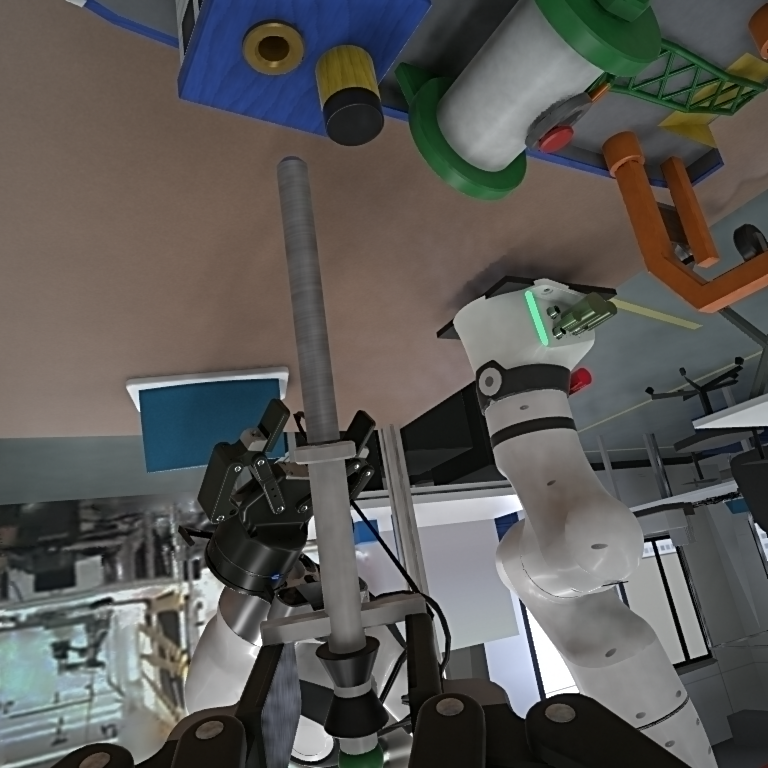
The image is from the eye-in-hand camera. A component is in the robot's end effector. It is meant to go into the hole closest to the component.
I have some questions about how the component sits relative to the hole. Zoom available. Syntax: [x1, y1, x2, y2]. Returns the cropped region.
[120, 0, 470, 350]
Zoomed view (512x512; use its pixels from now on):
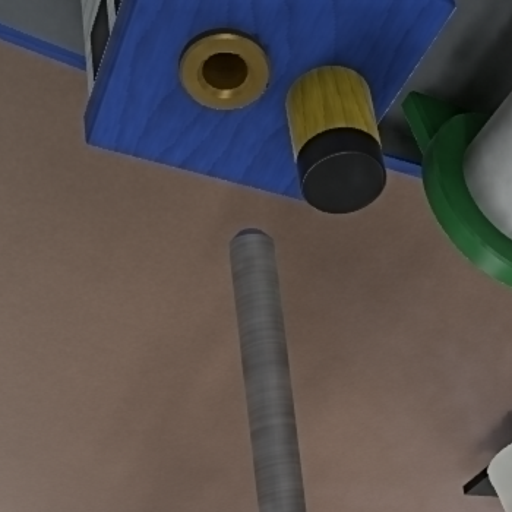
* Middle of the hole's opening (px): (225,75)
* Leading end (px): (250,233)
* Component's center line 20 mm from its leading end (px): (263,347)
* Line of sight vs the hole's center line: 43°
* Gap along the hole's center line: 37.5 mm
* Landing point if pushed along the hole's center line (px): (226,68)
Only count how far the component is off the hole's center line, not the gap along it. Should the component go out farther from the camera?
Yes
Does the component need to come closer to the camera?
No.
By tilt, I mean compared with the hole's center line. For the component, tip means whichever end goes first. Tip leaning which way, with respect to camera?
Toward the camera.
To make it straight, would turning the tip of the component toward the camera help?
No
